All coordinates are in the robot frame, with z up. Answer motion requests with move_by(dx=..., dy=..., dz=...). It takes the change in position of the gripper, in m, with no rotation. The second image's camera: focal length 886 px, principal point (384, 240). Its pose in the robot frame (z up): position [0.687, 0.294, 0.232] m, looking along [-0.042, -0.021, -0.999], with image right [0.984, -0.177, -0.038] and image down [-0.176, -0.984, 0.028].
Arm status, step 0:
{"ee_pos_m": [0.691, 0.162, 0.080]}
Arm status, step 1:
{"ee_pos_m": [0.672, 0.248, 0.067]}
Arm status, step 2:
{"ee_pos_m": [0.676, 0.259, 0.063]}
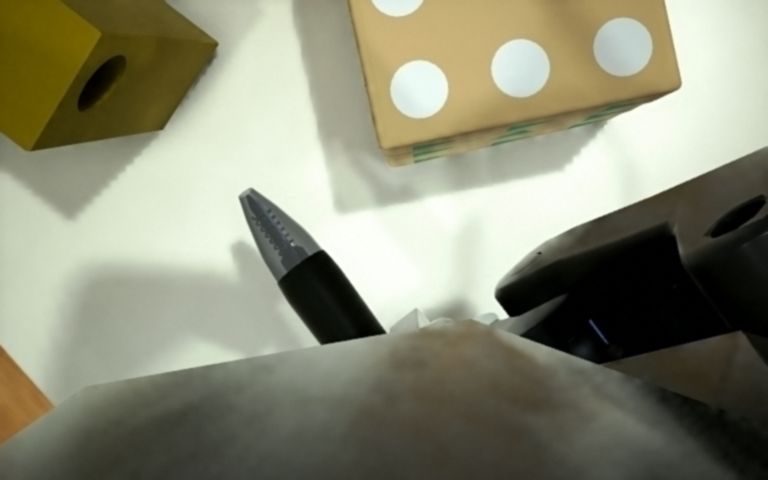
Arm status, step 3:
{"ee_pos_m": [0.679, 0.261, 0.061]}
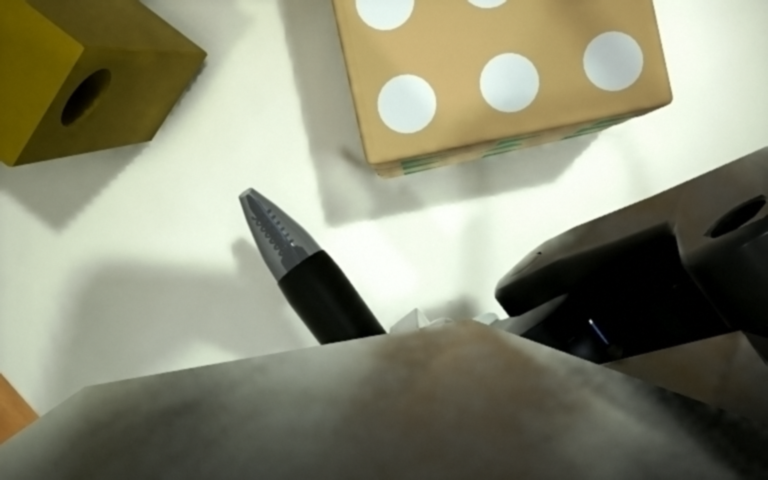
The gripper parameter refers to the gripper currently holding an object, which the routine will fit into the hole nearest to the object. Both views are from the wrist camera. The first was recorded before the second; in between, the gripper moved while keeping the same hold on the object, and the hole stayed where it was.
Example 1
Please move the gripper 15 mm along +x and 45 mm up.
move_by(dx=0.015, dy=0.000, dz=0.045)
